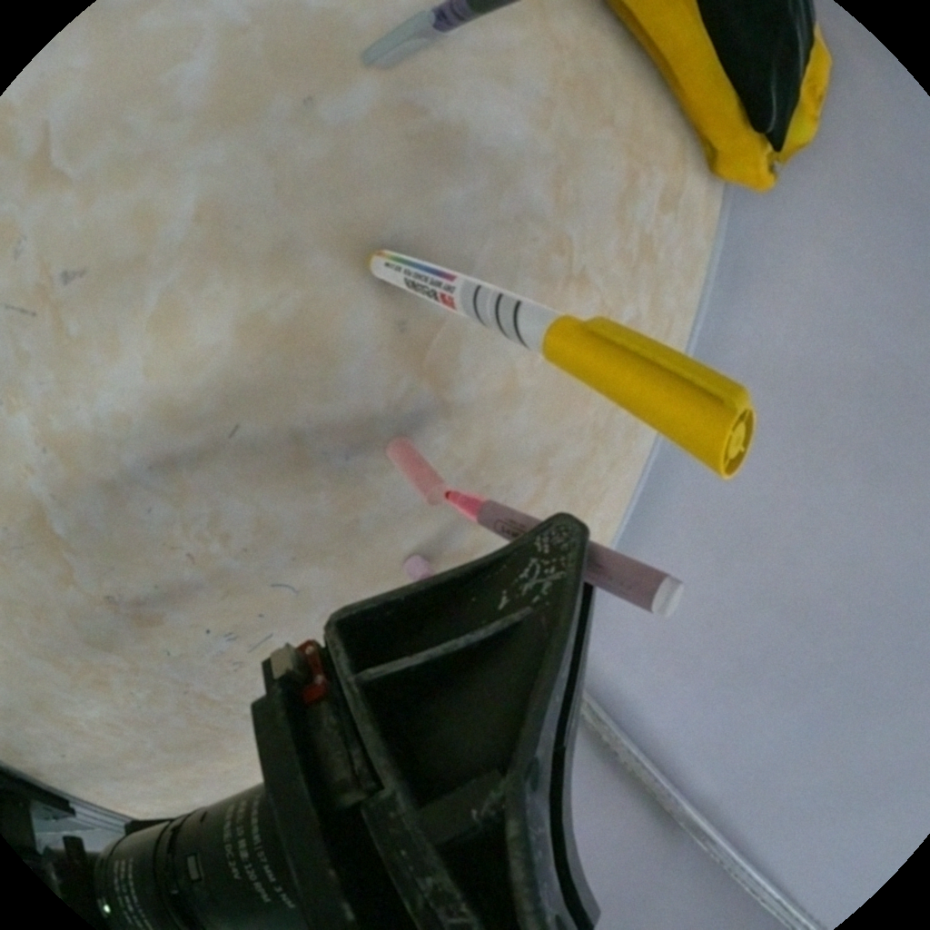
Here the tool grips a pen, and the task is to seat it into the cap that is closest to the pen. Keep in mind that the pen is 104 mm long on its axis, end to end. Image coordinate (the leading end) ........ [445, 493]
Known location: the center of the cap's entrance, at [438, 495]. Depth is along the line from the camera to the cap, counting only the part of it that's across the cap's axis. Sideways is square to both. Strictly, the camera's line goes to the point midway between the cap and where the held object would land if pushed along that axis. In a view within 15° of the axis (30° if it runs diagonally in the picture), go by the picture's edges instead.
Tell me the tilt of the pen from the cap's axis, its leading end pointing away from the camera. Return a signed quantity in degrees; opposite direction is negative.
11
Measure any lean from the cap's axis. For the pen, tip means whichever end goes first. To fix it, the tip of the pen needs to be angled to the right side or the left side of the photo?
It needs to be angled to the right side.
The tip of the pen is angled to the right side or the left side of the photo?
It is angled to the left side.
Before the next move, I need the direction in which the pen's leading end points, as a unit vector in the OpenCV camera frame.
[-0.63, -0.24, 0.74]
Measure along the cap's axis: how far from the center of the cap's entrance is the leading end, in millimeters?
1.6 mm
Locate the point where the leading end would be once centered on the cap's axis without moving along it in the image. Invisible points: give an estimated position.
[440, 497]
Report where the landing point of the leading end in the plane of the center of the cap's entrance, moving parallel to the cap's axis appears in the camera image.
[443, 491]
